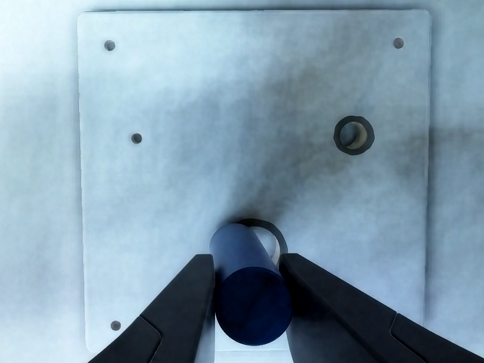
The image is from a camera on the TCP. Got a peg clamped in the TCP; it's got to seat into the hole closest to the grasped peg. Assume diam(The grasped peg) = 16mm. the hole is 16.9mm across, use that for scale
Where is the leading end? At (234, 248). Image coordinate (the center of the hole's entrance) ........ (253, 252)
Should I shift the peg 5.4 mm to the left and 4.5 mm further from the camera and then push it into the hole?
Not yet. That move goes the wrong way. Tilt the peg's tail end 4° further from the camera, pivoting on its leading end. Move the peg 5.4 mm to the right and 4.5 mm further from the camera. Then push it straight in.
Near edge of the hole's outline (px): (245, 227)
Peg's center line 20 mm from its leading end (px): (240, 266)
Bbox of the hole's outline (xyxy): [227, 226, 280, 278]
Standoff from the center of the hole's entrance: 4.0 mm
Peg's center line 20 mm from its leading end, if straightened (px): (240, 272)
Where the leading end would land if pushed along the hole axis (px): (233, 244)
